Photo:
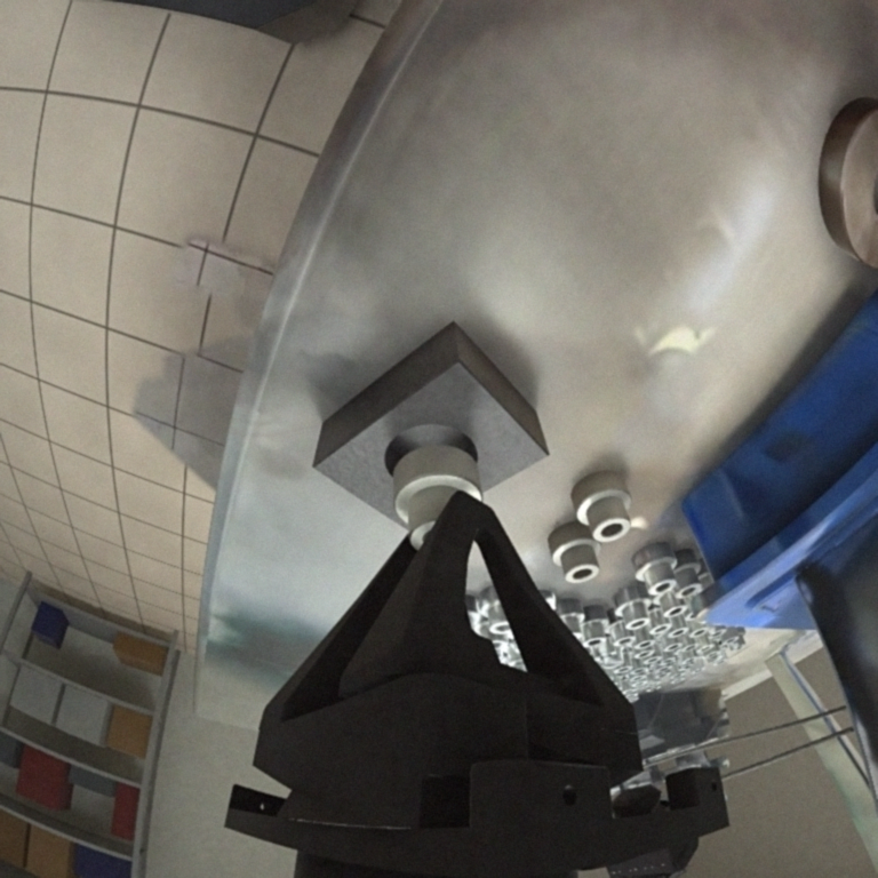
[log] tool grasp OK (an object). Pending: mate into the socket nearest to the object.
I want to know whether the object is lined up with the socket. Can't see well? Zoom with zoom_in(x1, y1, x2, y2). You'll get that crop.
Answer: zoom_in(310, 360, 520, 570)
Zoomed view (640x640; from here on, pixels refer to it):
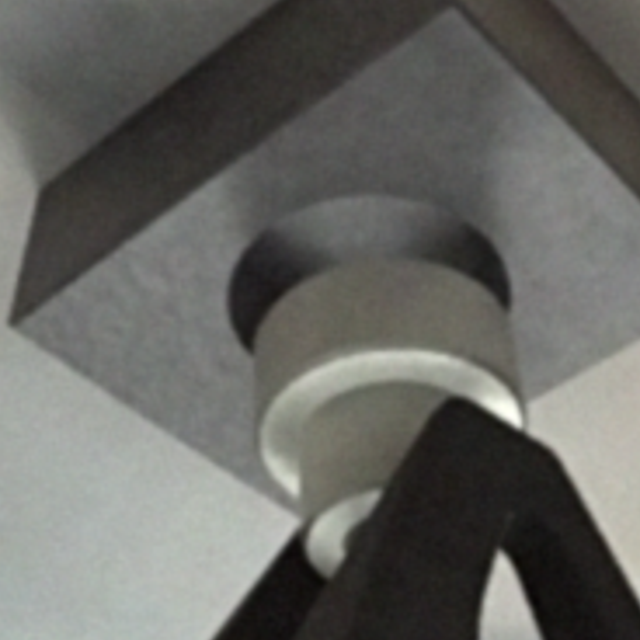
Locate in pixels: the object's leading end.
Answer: [384, 354]
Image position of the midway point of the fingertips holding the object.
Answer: [429, 484]
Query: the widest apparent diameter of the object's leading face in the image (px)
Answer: 260 px
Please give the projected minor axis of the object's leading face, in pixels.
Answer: 176 px
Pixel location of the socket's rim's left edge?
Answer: [227, 310]
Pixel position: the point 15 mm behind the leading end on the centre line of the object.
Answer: [392, 458]
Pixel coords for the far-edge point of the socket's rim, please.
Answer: [373, 399]
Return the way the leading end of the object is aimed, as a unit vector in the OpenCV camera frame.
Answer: [-0.07, -0.67, 0.74]
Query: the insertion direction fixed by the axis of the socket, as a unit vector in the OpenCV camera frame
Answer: [-0.04, -0.67, 0.74]
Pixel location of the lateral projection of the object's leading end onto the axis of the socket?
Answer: [371, 369]
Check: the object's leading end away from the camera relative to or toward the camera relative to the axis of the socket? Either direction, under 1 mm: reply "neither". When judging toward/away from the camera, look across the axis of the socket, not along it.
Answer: Toward
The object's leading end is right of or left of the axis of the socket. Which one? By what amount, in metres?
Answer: Right, 0.001 m
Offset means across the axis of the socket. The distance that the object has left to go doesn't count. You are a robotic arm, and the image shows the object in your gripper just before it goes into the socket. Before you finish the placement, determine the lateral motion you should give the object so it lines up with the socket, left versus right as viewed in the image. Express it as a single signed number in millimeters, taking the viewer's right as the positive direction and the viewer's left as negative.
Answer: -1 mm
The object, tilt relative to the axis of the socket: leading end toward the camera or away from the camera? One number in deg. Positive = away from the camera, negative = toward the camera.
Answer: 0
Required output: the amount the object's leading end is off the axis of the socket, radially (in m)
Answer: 0.003 m
